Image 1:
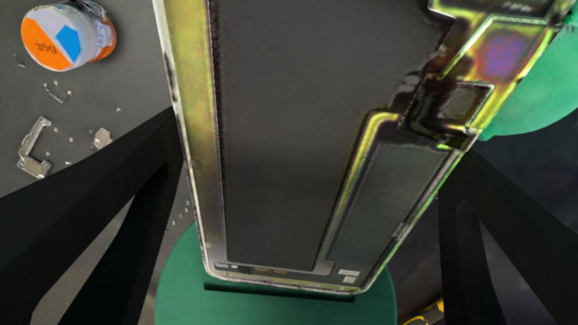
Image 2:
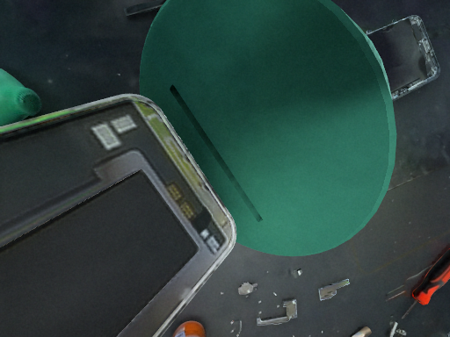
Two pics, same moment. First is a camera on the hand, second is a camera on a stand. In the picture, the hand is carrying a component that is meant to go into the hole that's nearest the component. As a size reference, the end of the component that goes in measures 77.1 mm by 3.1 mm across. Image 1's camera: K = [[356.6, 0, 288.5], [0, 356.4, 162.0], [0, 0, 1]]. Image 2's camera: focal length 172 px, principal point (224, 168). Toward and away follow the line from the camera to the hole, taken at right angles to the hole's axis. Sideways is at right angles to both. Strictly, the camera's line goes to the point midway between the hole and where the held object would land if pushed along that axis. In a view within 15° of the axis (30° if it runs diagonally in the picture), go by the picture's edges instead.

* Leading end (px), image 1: (283, 285)
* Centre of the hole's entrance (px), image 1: (280, 292)
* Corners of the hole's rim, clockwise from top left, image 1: (203, 281), (354, 294), (355, 302), (202, 289)
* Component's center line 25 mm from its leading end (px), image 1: (289, 263)
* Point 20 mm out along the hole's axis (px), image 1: (284, 281)
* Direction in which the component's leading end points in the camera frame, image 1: [-0.12, 0.64, 0.76]
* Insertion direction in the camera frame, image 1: [-0.11, 0.54, 0.83]
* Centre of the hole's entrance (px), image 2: (217, 156)
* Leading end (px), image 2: (199, 166)
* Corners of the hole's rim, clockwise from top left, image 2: (172, 83), (264, 221), (258, 222), (169, 89)
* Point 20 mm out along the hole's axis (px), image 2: (186, 176)
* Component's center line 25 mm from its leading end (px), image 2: (148, 200)
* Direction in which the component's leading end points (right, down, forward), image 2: [0.66, -0.49, 0.57]
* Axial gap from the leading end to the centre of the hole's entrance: 11.3 mm
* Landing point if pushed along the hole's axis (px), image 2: (216, 155)
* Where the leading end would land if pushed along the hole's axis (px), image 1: (281, 291)
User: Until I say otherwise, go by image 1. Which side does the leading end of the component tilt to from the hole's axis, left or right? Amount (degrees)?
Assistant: 0°
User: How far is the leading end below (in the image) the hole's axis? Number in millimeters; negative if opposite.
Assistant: -0.5
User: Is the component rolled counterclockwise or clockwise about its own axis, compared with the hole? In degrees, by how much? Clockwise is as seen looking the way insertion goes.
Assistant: 2° clockwise
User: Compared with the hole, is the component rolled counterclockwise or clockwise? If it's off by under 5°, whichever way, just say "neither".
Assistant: neither
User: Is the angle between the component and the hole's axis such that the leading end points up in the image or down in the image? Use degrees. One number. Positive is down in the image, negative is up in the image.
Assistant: 7
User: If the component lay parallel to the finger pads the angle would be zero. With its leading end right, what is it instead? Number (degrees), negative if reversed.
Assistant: -1
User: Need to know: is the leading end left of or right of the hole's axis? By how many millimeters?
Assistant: 0.6 mm right
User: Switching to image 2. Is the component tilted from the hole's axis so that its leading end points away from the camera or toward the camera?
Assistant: Toward
